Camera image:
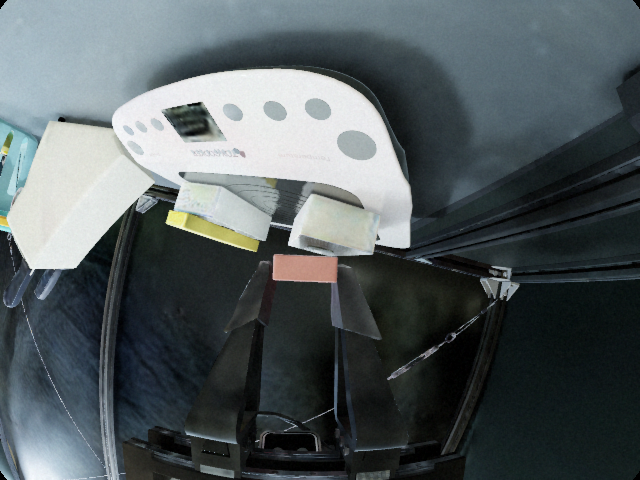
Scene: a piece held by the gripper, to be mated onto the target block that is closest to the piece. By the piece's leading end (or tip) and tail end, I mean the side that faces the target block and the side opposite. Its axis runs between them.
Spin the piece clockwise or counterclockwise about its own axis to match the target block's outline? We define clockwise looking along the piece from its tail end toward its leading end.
clockwise

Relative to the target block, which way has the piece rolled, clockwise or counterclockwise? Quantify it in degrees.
counterclockwise, 9.1°

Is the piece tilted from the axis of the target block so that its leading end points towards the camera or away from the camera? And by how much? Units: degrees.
towards, 3.7°

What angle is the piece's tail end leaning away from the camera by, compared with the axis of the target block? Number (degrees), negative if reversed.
3.7

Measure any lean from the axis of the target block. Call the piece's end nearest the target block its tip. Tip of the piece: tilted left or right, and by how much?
Left by 11.6°

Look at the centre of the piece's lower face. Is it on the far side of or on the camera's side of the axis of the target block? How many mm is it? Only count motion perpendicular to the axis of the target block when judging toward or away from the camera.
Unclear from this view: probably between 24.0 mm to the camera's side and 1.0 mm to the far side. I'd look again from closer, or from another side.

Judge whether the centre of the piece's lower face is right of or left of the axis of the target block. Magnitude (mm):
left, 7.6 mm

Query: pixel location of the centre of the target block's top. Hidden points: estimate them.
[321, 250]

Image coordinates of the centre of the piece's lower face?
[305, 254]

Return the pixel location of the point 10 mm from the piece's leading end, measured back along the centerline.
[305, 274]

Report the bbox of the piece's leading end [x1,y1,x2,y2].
[273, 252, 338, 256]

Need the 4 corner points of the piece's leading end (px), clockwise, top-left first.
[273, 252], [338, 255], [324, 256], [287, 254]

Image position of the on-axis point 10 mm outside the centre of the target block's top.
[317, 266]

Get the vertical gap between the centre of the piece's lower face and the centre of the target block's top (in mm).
6.0 mm

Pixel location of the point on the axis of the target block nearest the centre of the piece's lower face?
[318, 260]

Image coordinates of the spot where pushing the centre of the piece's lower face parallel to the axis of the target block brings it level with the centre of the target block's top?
[308, 243]

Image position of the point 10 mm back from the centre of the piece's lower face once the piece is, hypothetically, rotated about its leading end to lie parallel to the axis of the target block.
[301, 273]
